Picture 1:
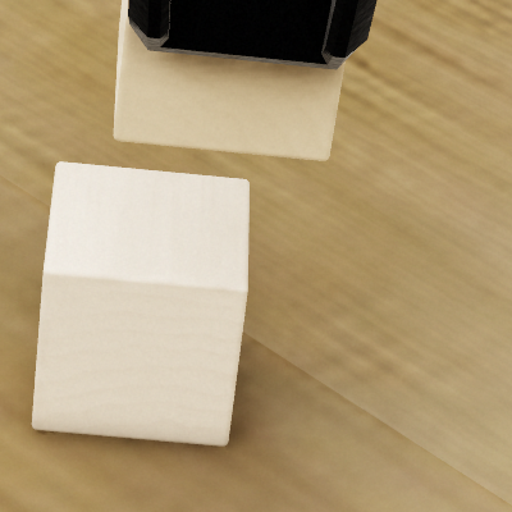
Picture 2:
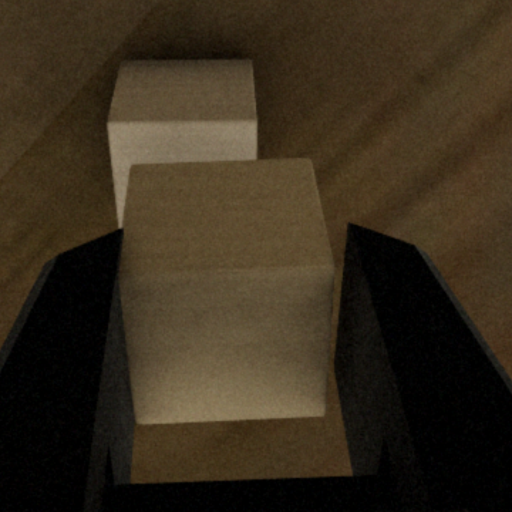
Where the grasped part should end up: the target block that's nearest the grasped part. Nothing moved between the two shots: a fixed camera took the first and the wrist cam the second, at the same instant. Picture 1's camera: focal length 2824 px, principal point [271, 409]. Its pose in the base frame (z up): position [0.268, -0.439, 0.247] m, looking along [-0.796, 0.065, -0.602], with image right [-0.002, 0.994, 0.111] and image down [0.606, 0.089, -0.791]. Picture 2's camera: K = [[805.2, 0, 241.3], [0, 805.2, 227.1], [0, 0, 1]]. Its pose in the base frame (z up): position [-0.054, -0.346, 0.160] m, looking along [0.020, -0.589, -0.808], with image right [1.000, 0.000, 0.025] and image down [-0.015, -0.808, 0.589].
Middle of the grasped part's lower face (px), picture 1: [221, 95]
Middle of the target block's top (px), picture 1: [149, 222]
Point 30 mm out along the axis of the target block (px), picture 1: [168, 35]
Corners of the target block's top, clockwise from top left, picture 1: [55, 158], [250, 177], [249, 289], [42, 269]
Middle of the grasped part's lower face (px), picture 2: [223, 232]
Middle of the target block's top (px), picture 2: [185, 185]
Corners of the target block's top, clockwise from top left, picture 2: [105, 122], [257, 120], [256, 241], [119, 243]
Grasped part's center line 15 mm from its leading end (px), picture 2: [225, 291]
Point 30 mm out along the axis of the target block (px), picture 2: [179, 284]
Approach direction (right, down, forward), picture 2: [-0.02, -0.59, 0.81]
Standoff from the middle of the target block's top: 26.0 mm
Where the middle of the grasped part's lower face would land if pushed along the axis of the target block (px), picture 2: [222, 151]
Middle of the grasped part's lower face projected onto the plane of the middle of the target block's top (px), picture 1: [202, 257]
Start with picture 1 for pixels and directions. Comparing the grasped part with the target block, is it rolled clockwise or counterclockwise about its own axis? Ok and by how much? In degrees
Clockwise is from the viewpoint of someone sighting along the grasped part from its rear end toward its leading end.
1° counterclockwise
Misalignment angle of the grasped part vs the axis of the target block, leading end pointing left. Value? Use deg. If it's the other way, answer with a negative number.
1
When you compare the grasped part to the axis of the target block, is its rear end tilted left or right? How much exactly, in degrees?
1° right
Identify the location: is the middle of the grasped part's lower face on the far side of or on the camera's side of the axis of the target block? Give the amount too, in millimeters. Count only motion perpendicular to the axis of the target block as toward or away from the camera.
7.2 mm to the camera's side
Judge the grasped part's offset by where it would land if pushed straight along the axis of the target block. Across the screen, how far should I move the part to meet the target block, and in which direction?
7.8 mm to the left
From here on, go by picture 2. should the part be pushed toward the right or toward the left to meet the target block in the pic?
toward the left
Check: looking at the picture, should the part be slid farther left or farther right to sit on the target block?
Farther left
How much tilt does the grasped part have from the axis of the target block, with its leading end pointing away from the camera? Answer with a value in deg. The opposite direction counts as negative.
1
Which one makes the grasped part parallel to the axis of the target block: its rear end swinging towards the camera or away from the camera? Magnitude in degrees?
1° away
